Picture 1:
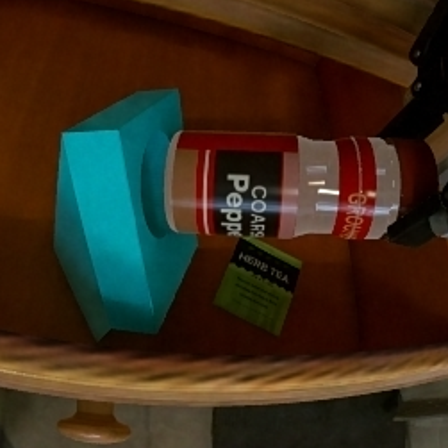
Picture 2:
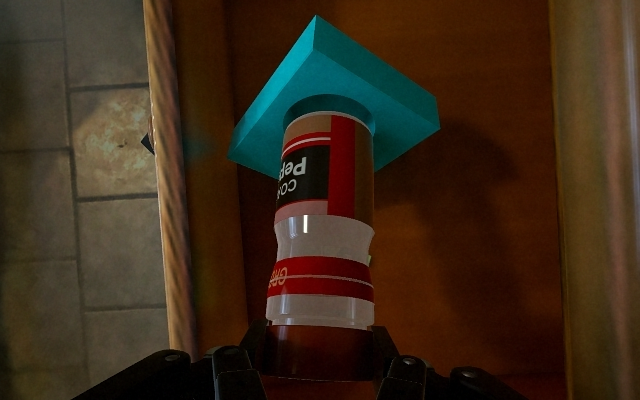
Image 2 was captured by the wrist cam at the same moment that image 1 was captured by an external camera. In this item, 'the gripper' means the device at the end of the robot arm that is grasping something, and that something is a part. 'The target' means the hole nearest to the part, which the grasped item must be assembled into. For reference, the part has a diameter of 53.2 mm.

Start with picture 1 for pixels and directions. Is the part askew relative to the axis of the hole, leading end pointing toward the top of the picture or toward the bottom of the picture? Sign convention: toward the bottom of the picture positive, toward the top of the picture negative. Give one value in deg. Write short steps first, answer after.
Leading end at (174, 181)
50 mm back along its center line: (271, 185)
If it were straight, that would be at (270, 179)
The difference has a component of 5.6 px toward the bottom of the picture
At about 2.0 px/mm, that's 5.6 / 2.0 = 2.8 mm
Its back end leans asin(2.8 / 50) = 3° that way, so its leading end points toward the top of the picture
Final answer: -3
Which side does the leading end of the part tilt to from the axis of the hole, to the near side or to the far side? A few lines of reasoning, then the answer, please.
If it were straight, the part would be seen about 72° from end-on
It's seen about 78° from end-on
Its back end leans 78 - 72 = 6° to the far side, so its leading end points to the near side
Final answer: near side
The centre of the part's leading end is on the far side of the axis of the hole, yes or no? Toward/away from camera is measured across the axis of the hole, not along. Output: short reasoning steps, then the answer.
Picture 1: leading end at (174, 181), hole at (161, 184)
Picture 2: leading end at (328, 136), hole at (328, 129)
Let g be the gap along the axis, d the offset away from picture 1's camera, and s the offset downward in picture 1
s ≈ -1.8 mm
In picture 1 it looks 6.9 mm out along the axis: 0.94 g + 0.34 d = 6.9
In picture 2 it looks 0.1 mm across the axis (right is positive): 0.55 d - 0.83 s = 0.1
Solving: g = 8.3 mm, d = -2.5 mm
Final answer: no
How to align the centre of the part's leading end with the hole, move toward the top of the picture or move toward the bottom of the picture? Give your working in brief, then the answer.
Leading end at (174, 181), hole at (161, 184)
Gap along the axis ≈ 8.2 mm
Pushed straight in, it lands at (159, 181)
Its miss has a component of 3.5 px toward the top of the picture
Scale that way ≈ 1.89 px/mm
Offset = 3.5 / 1.89 = 1.9 mm
Final answer: down
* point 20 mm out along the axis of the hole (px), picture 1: (197, 184)
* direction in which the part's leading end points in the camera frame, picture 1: [-0.98, -0.03, 0.18]
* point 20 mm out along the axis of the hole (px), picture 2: (327, 154)
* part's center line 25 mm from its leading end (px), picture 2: (326, 172)
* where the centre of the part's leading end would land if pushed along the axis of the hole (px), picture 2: (329, 125)
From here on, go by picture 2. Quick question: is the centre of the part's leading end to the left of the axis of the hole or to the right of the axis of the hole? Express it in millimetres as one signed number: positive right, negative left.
0.1
